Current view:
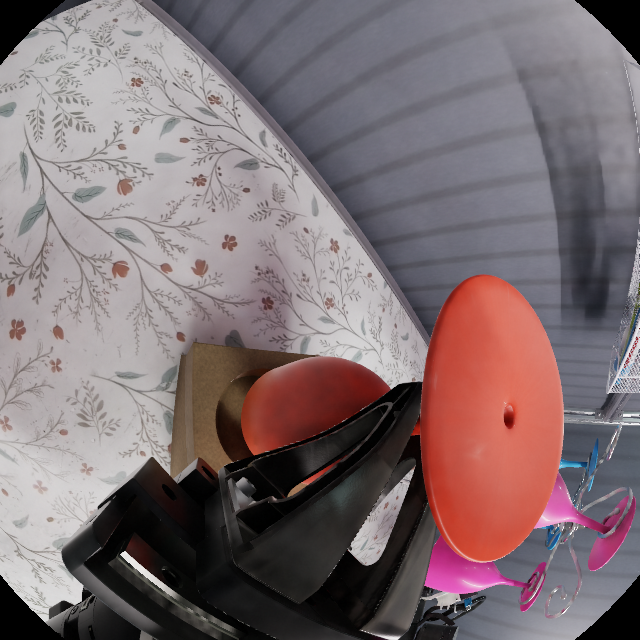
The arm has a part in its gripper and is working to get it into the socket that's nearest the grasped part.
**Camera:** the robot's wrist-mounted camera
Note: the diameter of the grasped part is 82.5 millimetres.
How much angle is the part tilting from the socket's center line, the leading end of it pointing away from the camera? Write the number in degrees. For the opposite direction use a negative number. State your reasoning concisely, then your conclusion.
If it were straight, the part would be seen about 31° from end-on
It's seen about 19° from end-on
Its back end leans 31 - 19 = 12° toward the camera, so its leading end points away from the camera
=> 12
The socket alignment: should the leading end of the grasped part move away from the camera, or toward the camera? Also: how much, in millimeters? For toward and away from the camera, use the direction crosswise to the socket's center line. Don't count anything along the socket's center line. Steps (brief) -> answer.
Leading end at [296, 419], socket at [270, 422]
Gap along the axis ≈ 11.2 mm
Pushed straight in, it lands at [289, 421]
Its miss has a component of 17.8 px away from the camera
Scale that way ≈ 1.16 px/mm
Offset = 17.8 / 1.16 = 15.3 mm
=> 15.3 mm toward
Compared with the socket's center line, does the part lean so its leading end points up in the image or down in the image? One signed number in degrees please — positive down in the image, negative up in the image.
-6
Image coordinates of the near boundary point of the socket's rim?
[217, 434]
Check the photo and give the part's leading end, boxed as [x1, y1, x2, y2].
[240, 365, 345, 473]
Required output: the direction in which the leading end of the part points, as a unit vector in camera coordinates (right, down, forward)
[-0.41, 0.30, 0.86]
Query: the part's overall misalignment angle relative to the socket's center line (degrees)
14
